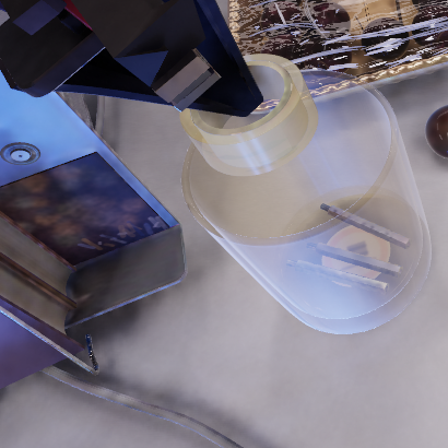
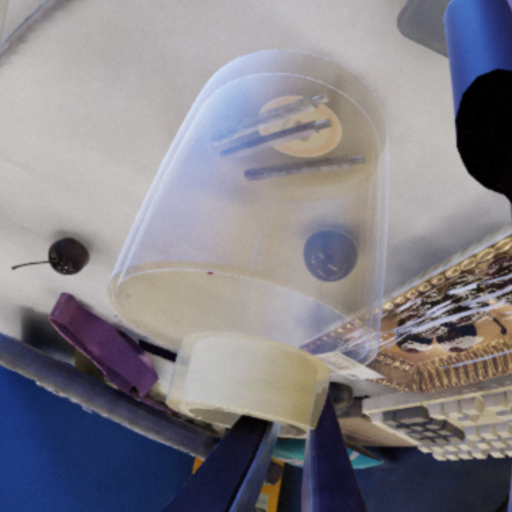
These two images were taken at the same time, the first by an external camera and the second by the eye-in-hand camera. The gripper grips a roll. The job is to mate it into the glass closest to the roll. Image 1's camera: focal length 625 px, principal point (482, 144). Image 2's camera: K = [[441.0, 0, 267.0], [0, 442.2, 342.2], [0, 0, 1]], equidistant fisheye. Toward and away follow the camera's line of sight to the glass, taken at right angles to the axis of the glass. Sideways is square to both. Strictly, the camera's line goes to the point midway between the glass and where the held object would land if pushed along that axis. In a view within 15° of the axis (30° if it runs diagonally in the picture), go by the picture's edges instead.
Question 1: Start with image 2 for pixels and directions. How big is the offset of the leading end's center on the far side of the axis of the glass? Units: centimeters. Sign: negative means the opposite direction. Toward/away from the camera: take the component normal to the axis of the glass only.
-0.60
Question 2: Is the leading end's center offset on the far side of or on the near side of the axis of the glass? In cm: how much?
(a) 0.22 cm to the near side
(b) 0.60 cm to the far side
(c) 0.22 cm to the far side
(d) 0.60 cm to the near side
d
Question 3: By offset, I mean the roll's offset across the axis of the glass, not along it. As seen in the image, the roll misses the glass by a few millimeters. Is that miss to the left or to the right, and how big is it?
To the right, 6.0 mm
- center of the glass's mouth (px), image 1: (290, 147)
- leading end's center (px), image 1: (260, 129)
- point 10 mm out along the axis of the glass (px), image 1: (280, 129)
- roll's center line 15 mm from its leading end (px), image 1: (244, 100)
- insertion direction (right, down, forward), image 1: [0.11, 0.61, 0.78]
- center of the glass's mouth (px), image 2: (239, 332)
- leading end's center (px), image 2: (255, 359)
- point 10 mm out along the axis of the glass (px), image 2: (231, 365)
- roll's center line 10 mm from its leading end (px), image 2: (247, 395)
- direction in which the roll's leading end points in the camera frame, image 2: [0.19, -0.93, 0.30]
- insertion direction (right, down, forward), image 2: [0.20, -0.92, 0.32]
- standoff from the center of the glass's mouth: 0.86 cm
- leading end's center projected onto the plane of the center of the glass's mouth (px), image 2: (261, 330)
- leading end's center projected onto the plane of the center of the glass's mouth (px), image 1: (269, 144)
